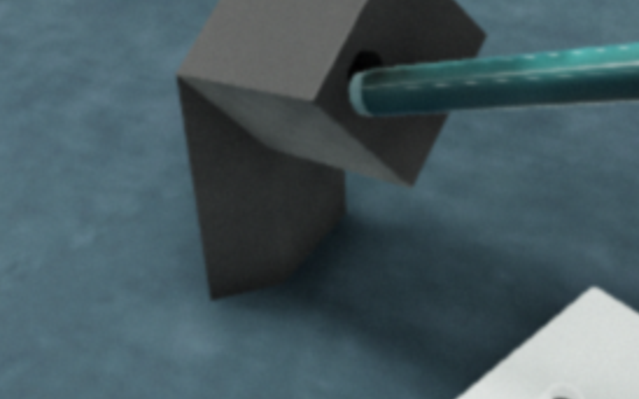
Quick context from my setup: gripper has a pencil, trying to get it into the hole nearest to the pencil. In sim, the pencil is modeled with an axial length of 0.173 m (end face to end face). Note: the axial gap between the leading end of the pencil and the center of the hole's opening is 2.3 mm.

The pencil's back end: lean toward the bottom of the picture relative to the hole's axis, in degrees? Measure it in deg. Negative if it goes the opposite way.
-12.3

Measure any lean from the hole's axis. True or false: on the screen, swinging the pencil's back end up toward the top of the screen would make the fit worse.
True

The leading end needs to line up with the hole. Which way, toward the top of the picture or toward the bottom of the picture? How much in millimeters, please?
up, 3.1 mm

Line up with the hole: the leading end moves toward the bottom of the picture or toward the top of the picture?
up

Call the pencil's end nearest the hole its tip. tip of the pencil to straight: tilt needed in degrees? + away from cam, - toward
+8.8°

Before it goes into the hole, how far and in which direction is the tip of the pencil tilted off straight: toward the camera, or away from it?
8.8° toward the camera

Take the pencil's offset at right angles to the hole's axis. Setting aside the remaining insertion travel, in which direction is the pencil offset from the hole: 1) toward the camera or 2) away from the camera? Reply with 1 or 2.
1
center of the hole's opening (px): (366, 75)
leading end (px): (358, 94)
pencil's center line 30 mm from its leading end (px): (557, 78)
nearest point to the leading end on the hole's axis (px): (377, 76)
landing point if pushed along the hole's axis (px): (347, 92)
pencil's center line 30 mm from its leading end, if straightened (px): (536, 126)
